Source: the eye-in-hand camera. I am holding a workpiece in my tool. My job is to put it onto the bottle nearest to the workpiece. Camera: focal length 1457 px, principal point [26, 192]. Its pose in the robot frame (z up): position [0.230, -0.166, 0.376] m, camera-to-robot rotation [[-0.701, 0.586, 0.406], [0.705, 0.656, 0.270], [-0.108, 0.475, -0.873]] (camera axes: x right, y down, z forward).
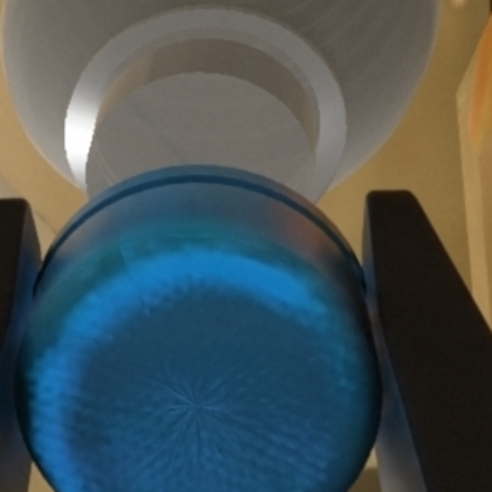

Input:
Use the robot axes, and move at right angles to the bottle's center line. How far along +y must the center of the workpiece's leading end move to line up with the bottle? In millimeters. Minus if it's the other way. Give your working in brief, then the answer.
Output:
Move right ≈ -0.2 mm, along [-0.74, 0.67, 0.00]
Move to the far side ≈ 1.9 mm, along [0.67, 0.74, 0.00]
y: -0.2 × 0.67 + 1.9 × 0.74 = 1.3 mm
So: 1.3
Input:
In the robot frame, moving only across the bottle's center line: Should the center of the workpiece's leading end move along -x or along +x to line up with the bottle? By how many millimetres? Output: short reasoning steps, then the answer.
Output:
Move right ≈ -0.2 mm, along [-0.74, 0.67, 0.00]
Move to the far side ≈ 1.9 mm, along [0.67, 0.74, 0.00]
x: -0.2 × -0.74 + 1.9 × 0.67 = 1.4 mm
So: 1.4 mm +x
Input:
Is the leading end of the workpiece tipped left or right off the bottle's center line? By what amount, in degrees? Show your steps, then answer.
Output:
Leading end at [199, 326]
10 mm back along its center line: [198, 373]
If it were straight, that would be at [199, 389]
The difference has a component of 1.2 px left
At about 11.48 px/mm, that's 1.2 / 11.48 = 0.1 mm
Its rear end leans asin(0.1 / 10) = 1° that way, so its leading end points right
So: 1° right
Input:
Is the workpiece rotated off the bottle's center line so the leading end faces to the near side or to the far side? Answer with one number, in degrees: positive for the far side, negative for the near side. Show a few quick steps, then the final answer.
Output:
If it were straight, the workpiece would be seen about 34° from end-on
It's seen about 24° from end-on
Its rear end leans 34 - 24 = 10° to the near side, so its leading end points to the far side
So: 10
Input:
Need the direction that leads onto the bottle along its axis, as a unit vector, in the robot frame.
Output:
[0.00, 0.00, -1.00]
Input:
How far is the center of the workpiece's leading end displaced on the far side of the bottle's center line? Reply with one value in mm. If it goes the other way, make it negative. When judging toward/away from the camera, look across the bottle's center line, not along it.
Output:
-1.9
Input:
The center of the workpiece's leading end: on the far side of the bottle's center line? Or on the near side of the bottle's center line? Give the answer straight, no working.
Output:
near side
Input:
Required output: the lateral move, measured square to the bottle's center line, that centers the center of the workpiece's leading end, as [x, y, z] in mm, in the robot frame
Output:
[1.4, 1.2, 0.0]
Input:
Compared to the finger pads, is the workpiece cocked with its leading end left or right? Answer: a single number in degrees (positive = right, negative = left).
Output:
-1
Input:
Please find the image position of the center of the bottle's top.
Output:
[198, 176]
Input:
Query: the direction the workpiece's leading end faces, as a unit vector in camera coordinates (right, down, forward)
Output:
[0.12, -0.33, 0.94]
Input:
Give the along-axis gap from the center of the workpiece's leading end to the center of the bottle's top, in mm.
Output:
33.8
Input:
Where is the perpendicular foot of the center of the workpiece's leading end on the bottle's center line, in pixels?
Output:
[197, 342]
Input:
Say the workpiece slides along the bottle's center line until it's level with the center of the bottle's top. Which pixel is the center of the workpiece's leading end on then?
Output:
[200, 161]
